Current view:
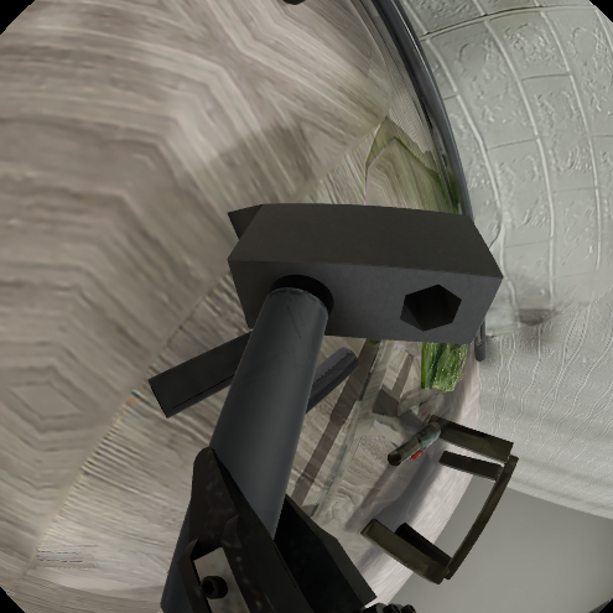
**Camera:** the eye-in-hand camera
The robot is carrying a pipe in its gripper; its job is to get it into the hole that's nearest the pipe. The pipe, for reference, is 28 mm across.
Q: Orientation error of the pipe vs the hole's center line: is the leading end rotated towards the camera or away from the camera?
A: towards
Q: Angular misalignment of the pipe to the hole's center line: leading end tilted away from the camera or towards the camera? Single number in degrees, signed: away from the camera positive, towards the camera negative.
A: -5
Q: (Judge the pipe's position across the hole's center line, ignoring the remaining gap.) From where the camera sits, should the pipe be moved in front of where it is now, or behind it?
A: in front
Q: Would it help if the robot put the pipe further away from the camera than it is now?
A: No
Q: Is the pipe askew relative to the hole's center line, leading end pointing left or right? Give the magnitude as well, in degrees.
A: right, 2°
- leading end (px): (296, 310)
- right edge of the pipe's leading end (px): (327, 319)
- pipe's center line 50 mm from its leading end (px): (261, 419)
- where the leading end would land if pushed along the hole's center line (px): (298, 302)
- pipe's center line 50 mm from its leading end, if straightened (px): (268, 418)
